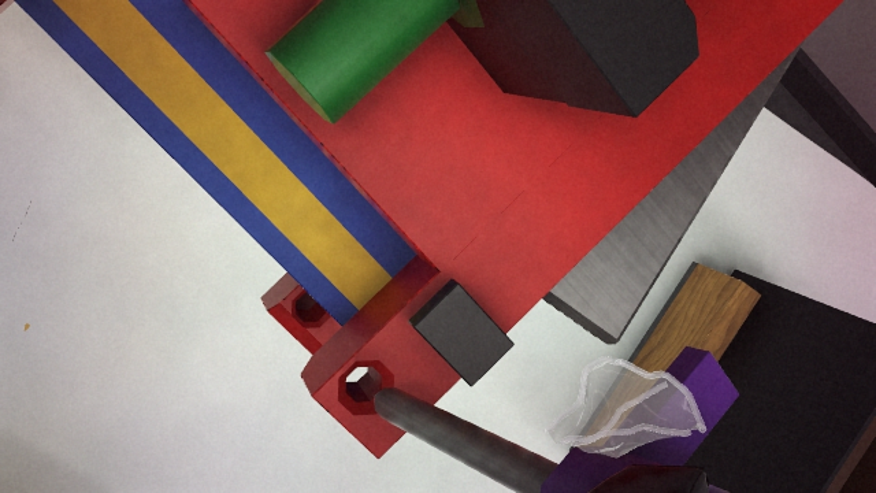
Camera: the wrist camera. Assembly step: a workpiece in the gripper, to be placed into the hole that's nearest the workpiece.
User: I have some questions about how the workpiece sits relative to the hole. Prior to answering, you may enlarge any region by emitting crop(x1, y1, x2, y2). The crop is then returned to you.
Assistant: crop(300, 310, 480, 490)
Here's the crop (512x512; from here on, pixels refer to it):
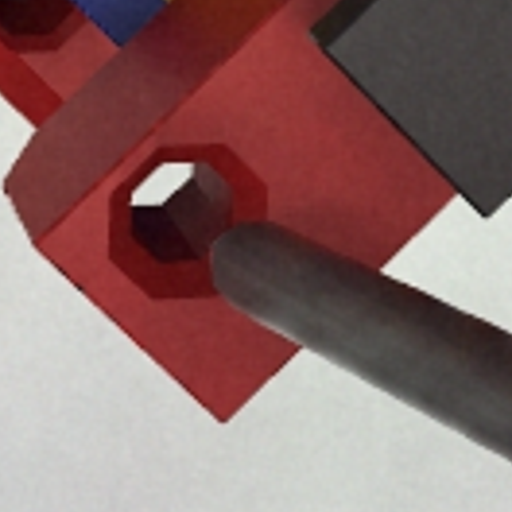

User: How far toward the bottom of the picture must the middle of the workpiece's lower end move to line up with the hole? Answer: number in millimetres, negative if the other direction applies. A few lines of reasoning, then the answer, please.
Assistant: Leading end at (224, 249), hole at (188, 222)
Gap along the axis ≈ 1.8 mm
Pushed straight in, it lands at (217, 240)
Its miss has a component of 21.8 px toward the bottom of the picture
Scale that way ≈ 13.4 px/mm
Offset = 21.8 / 13.4 = 1.6 mm
Answer: -1.6

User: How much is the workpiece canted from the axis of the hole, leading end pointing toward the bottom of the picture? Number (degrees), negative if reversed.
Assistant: 7
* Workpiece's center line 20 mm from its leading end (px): (352, 315)
